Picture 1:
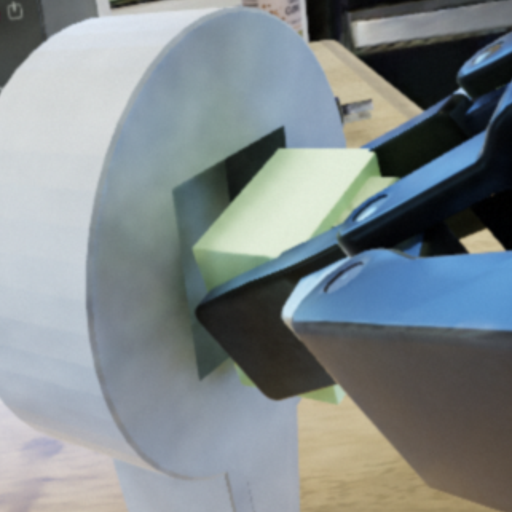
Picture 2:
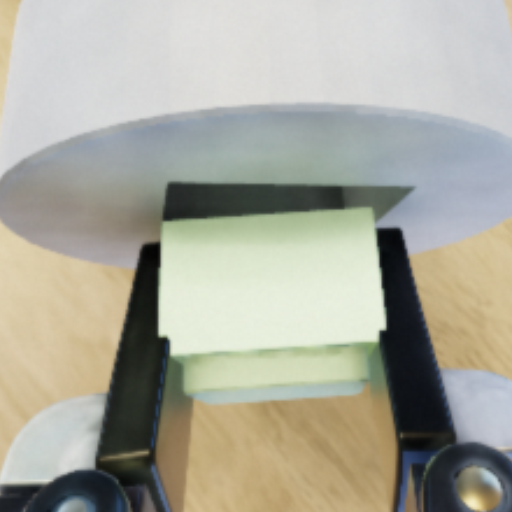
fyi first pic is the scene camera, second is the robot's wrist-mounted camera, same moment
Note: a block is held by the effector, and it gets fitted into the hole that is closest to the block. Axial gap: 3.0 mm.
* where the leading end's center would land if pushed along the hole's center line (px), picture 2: (273, 225)
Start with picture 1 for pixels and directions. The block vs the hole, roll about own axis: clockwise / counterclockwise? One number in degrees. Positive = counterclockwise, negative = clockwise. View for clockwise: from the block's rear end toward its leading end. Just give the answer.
14
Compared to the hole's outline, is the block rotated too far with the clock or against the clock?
against
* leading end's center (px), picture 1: (260, 266)
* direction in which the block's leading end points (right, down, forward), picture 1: [-0.71, -0.09, 0.70]
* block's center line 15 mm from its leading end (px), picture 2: (278, 334)
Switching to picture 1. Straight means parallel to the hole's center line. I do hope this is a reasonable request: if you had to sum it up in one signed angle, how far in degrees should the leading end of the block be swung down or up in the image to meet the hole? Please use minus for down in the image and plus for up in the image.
+2°
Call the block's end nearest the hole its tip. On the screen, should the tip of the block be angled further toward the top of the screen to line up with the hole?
Yes
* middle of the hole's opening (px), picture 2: (274, 220)
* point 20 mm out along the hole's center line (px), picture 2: (279, 345)
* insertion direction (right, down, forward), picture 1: [-0.72, -0.12, 0.69]
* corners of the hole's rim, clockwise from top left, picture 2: (167, 182), (417, 186), (347, 247), (158, 248)
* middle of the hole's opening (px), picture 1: (243, 249)
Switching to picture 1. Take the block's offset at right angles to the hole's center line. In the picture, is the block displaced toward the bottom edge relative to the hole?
Yes
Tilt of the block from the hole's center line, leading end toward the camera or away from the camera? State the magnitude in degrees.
1 deg away
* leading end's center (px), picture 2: (274, 243)
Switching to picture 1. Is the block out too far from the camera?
Yes
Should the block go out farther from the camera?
No
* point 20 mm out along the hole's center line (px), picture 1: (344, 262)
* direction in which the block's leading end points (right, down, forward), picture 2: [-0.06, -0.89, 0.45]
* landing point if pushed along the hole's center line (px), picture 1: (246, 264)
